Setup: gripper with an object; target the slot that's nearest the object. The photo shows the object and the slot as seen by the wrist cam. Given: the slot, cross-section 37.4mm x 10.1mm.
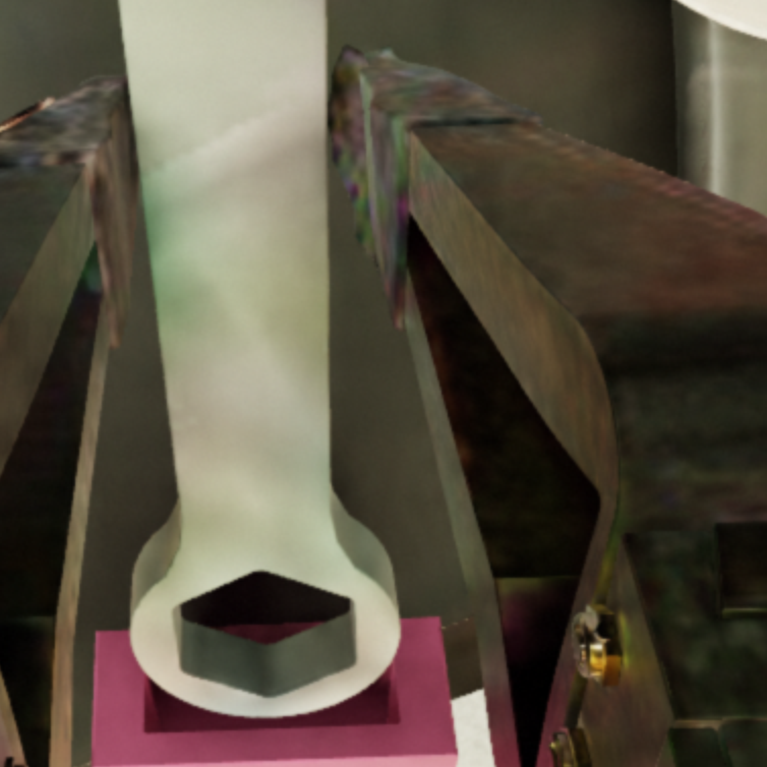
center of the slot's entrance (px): (269, 694)
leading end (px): (269, 690)
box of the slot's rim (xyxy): [143, 656, 400, 733]
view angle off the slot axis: 21°
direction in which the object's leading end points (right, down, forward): [0.07, 0.80, 0.60]
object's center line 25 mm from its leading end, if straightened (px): (262, 618)

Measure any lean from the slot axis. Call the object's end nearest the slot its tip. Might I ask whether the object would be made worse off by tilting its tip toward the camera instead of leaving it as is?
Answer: Yes

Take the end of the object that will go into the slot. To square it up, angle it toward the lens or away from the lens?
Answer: Away from the lens
